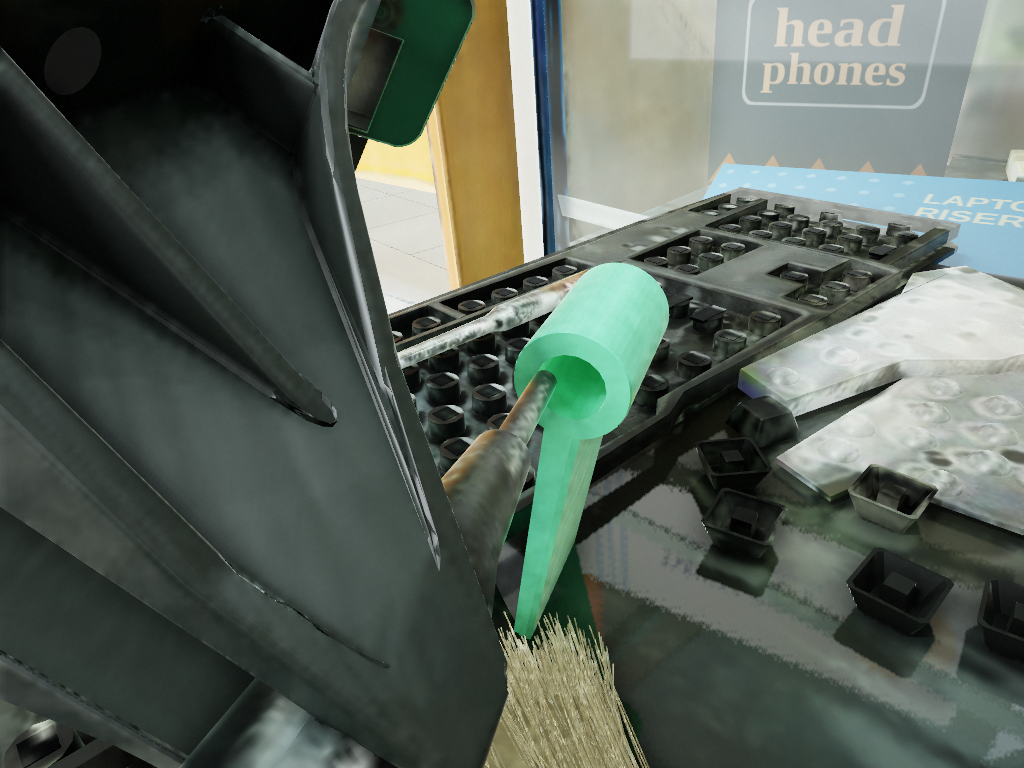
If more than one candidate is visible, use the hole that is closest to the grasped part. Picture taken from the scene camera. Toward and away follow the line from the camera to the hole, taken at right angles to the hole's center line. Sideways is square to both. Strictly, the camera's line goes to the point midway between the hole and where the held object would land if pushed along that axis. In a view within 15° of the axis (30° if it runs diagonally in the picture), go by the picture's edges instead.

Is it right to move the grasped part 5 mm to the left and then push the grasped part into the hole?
Not yet. That move goes the wrong way. Tilt the grasped part's back end 2.7 degrees to the left, pivoting on its leading end. Move the grasped part 5 mm to the right. Then push it straight in.
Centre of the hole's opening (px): (570, 388)
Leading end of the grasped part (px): (545, 380)
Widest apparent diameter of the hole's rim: 74 px
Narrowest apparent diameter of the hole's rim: 60 px
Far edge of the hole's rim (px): (553, 412)
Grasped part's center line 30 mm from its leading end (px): (486, 482)
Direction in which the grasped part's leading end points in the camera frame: [0.32, -0.49, 0.81]
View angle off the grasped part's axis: 34.2 degrees
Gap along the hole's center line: 3 mm
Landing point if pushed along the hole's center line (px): (550, 373)
